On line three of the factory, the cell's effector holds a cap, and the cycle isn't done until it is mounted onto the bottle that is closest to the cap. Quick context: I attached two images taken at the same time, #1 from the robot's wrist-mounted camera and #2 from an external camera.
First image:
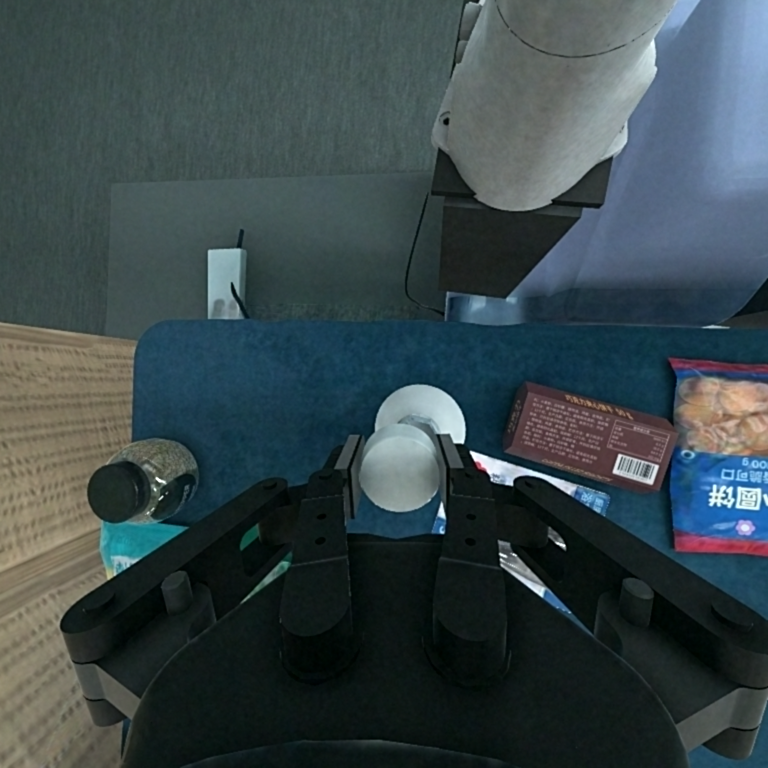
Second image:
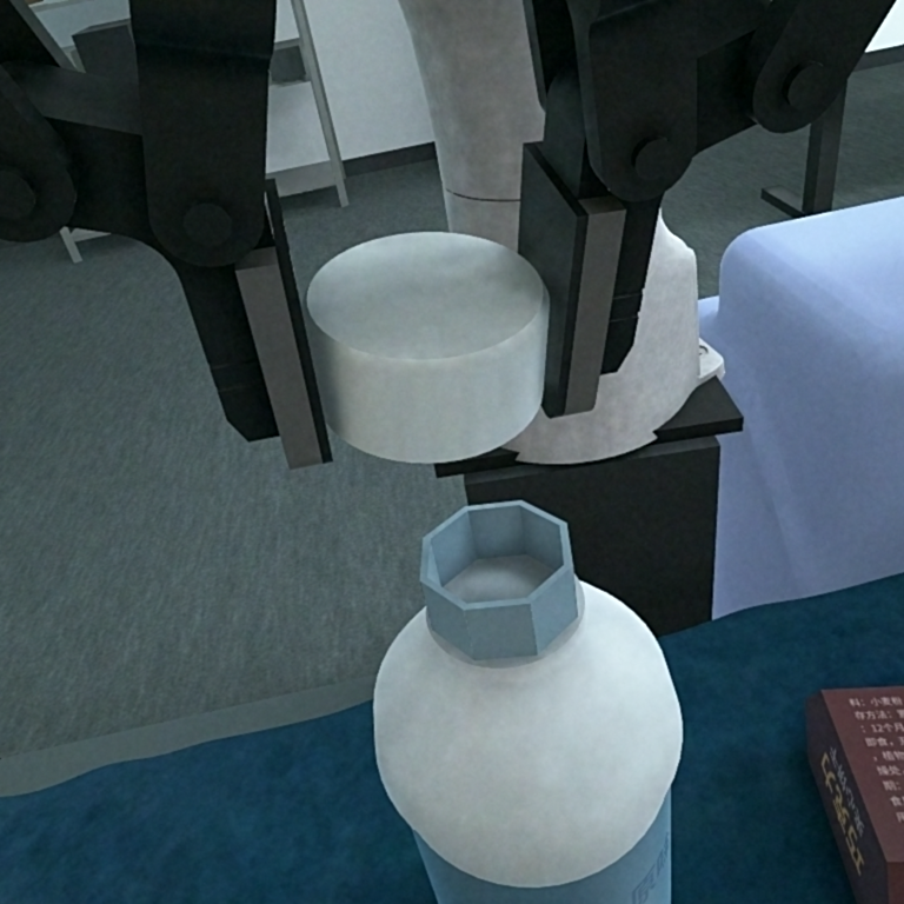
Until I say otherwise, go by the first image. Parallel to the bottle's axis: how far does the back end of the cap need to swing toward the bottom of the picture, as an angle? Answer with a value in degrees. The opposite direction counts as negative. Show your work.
Leading end at (399, 459)
10 mm back along its center line: (399, 468)
If it were straight, that would be at (397, 464)
The difference has a component of 3.7 px toward the bottom of the picture
At about 2.19 px/mm, that's 3.7 / 2.19 = 1.7 mm
Its back end leans asin(1.7 / 10) = 10° that way, so its leading end points toward the top of the picture
Final answer: -10
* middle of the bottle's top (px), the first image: (415, 442)
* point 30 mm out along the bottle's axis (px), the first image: (412, 454)
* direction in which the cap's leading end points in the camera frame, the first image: [0.05, -0.19, 0.98]
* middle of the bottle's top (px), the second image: (494, 551)
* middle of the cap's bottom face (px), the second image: (430, 384)
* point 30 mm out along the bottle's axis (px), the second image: (471, 420)
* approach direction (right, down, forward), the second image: [0.16, 0.80, 0.57]
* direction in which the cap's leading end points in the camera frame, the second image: [0.02, 0.72, 0.69]
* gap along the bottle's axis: 38.7 mm
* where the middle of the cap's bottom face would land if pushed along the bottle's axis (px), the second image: (466, 559)
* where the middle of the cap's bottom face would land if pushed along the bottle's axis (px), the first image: (406, 442)
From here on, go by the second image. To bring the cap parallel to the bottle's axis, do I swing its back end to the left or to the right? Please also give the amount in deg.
7° left
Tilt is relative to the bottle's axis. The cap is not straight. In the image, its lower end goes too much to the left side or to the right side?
left
